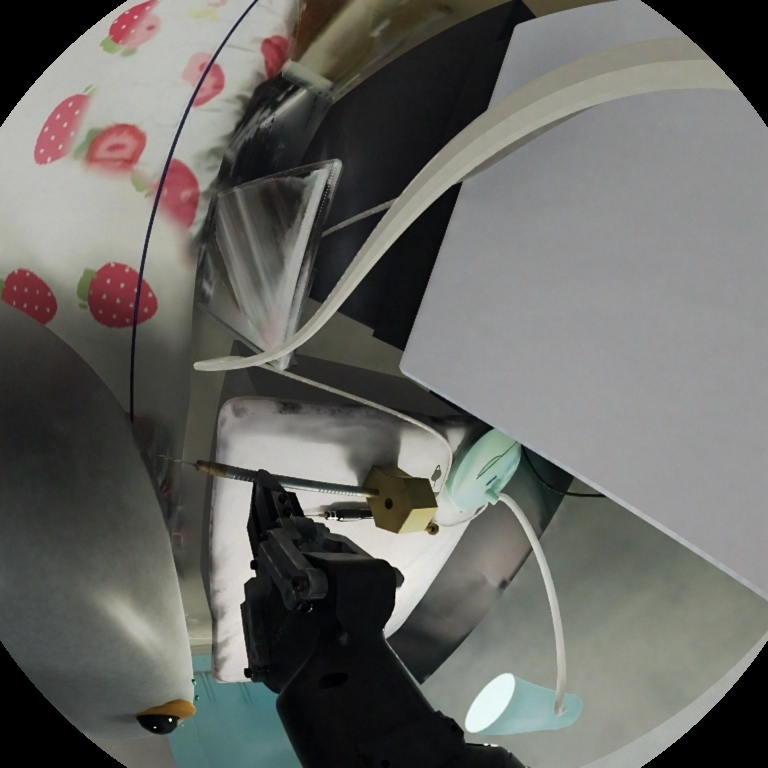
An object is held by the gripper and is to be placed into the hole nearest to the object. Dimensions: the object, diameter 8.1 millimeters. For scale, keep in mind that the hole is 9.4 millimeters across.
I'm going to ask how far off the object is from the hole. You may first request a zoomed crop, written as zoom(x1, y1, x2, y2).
zoom(330, 440, 430, 540)
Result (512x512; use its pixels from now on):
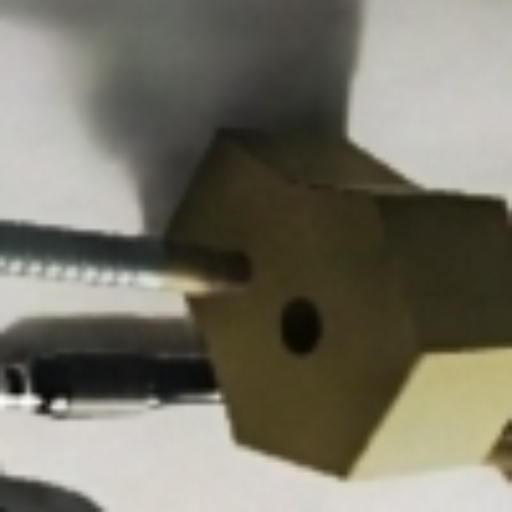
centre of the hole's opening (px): (300, 326)
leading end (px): (242, 272)
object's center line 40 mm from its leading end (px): (26, 249)
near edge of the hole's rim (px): (321, 326)
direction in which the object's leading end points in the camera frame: [0.75, 0.28, 0.60]
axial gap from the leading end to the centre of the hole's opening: 8.2 mm
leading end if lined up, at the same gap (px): (261, 327)
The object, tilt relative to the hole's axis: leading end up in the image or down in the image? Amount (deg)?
down, 4°
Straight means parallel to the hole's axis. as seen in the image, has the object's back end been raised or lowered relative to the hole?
it's been raised.
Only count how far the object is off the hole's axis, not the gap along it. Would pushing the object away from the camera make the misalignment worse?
Yes
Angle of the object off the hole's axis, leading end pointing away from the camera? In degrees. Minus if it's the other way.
-1
